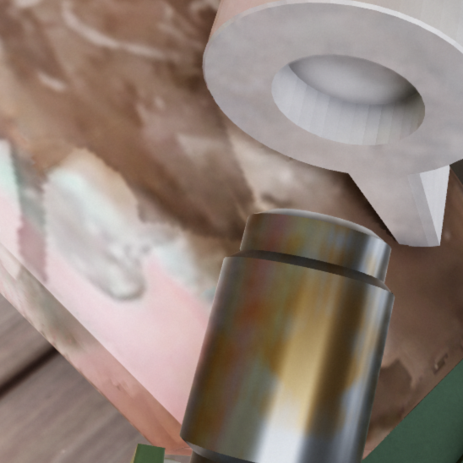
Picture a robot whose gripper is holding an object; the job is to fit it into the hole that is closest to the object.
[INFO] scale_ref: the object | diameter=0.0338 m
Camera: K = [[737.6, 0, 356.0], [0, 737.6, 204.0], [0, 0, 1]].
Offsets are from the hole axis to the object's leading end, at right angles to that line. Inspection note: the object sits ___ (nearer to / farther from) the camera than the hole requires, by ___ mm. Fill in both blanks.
Nearer to, 4.8 mm
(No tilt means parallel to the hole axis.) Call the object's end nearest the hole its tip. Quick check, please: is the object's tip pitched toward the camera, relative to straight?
Yes
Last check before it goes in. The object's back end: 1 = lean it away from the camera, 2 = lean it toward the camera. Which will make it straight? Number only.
2
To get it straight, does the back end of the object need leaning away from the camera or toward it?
Toward the camera
